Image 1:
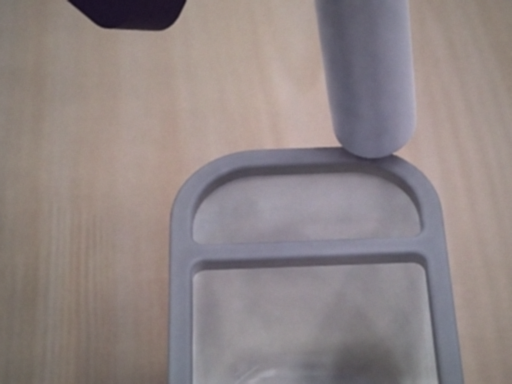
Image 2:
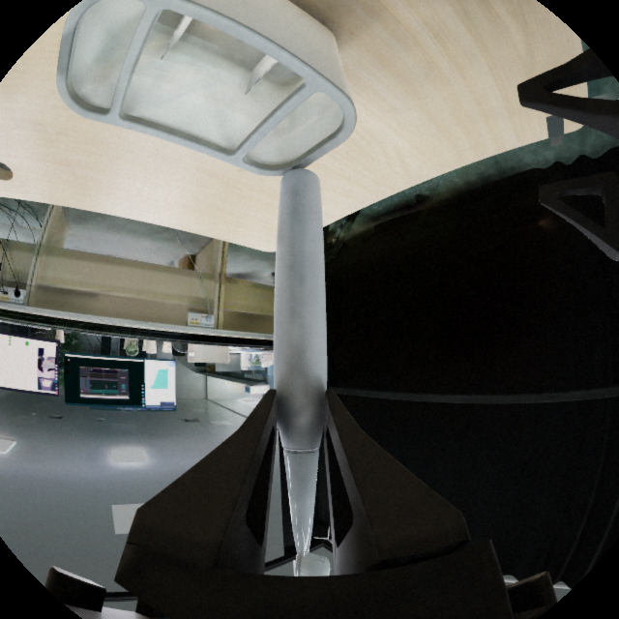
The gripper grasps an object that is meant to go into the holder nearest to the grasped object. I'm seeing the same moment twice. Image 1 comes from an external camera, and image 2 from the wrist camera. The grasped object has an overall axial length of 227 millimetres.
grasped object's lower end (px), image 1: (374, 126)
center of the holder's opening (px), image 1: (305, 200)
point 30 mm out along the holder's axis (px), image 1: (304, 130)
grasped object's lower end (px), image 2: (300, 181)
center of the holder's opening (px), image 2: (294, 140)
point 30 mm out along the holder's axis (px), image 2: (293, 182)
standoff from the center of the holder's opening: 5.0 mm
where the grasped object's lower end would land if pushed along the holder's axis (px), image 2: (300, 175)
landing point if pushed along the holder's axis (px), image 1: (374, 137)
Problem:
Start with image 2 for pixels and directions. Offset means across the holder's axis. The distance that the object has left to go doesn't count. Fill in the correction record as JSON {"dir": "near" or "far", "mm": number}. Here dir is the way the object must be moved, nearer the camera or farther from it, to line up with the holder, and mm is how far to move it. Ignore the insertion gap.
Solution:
{"dir": "near", "mm": 31.1}
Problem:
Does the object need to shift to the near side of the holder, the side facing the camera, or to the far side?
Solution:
near
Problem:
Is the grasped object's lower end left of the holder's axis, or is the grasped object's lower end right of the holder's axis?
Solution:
right
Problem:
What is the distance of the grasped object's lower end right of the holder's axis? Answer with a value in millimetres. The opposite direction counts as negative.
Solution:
3.7
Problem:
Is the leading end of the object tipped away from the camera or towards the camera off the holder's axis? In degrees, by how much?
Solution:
away, 7°
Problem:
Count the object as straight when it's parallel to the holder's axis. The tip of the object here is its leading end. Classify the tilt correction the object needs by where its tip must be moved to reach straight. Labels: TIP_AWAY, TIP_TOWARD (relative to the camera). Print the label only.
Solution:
TIP_TOWARD
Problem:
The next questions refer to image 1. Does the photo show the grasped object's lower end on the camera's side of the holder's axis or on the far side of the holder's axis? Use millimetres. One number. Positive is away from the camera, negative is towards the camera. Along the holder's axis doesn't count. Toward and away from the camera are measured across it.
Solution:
24.3
